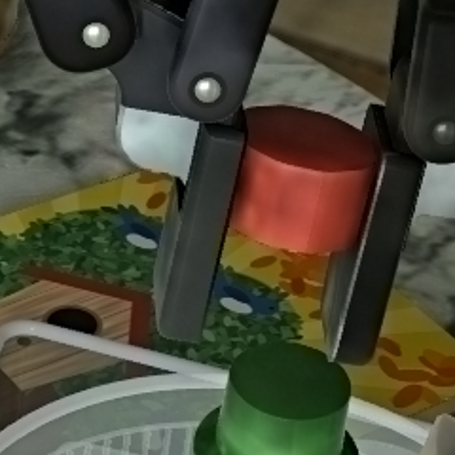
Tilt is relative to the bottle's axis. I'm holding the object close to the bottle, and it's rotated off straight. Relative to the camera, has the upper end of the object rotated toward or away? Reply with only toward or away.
away

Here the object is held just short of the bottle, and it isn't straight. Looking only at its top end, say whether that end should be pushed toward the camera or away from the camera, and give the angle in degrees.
Toward the camera, 9°

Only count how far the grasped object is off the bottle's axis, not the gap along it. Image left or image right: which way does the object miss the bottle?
Image left

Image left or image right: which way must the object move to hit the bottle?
Image right

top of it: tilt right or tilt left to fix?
left

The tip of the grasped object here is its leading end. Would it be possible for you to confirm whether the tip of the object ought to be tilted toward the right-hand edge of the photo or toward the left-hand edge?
It ought to be tilted toward the right-hand edge.

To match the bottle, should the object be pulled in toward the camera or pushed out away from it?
Pulled in

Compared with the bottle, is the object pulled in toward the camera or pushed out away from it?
Pushed out
